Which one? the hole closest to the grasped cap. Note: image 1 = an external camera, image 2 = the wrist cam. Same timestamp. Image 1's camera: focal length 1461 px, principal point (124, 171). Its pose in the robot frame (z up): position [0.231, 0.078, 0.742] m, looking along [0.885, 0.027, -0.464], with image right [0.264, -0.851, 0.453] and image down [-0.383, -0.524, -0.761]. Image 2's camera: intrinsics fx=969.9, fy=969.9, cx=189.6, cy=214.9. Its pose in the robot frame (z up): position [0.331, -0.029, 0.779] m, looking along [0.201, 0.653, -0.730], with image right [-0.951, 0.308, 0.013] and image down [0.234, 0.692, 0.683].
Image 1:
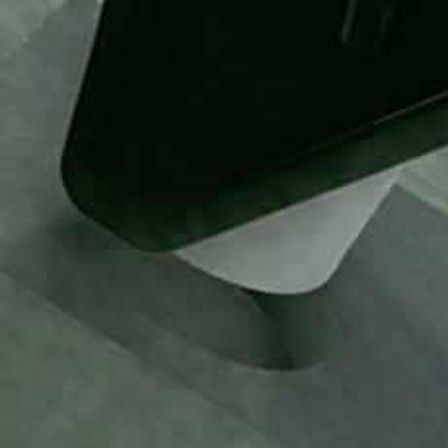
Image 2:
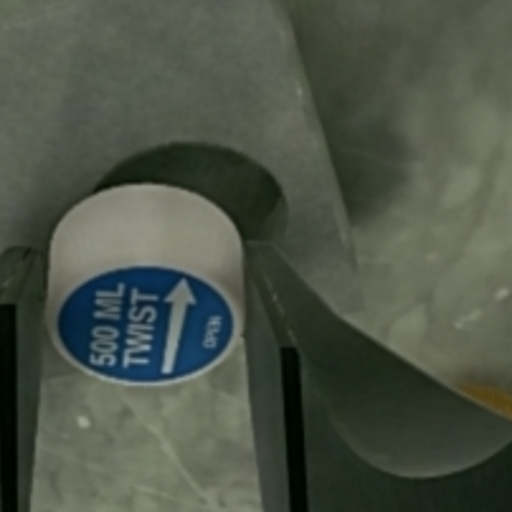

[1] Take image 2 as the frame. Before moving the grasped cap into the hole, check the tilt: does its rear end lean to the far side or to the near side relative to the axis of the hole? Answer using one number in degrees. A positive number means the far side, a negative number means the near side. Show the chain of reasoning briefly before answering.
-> If it were straight, the grasped cap would be seen about 45° from end-on
It's seen about 45° from end-on
Its rear end leans 45 - 45 = 0°
Answer: 0
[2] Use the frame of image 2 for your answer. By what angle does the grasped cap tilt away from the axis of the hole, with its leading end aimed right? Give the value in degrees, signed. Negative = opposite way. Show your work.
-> Leading end at (146, 255)
10 mm back along its center line: (146, 303)
If it were straight, that would be at (145, 303)
The difference has a component of 0.8 px right
At about 6.71 px/mm, that's 0.8 / 6.71 = 0.1 mm
Its rear end leans asin(0.1 / 10) = 1° that way, so its leading end points left
Answer: -1
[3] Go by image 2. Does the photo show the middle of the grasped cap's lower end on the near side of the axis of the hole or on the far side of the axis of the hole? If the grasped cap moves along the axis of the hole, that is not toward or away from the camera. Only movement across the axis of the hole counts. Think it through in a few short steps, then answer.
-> Image 2: leading end at (146, 255), hole at (187, 220)
Image 1: leading end at (212, 194), hole at (207, 258)
Let g be the gap along the axis, d the offset away from image 2's camera, and s the offset to the right in image 2
s ≈ -6.4 mm
In image 2 it looks 5.4 mm out along the axis: 0.69 g + 0.73 d + 0.02 s = 5.4
In image 1 it looks -3.2 mm across the axis (right is positive): -0.96 d - 0.27 s = -3.2
Solving: g = 2.6 mm, d = 5.1 mm
Answer: Far side
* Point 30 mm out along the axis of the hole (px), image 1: (363, 19)
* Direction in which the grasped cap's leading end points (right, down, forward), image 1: [-0.45, 0.75, 0.48]
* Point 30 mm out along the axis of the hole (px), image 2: (190, 376)
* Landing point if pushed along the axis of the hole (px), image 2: (146, 244)
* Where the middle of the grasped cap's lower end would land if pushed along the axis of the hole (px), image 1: (200, 213)
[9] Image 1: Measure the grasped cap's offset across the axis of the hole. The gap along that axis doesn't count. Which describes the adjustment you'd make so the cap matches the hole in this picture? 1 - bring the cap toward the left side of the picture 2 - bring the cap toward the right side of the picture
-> 2
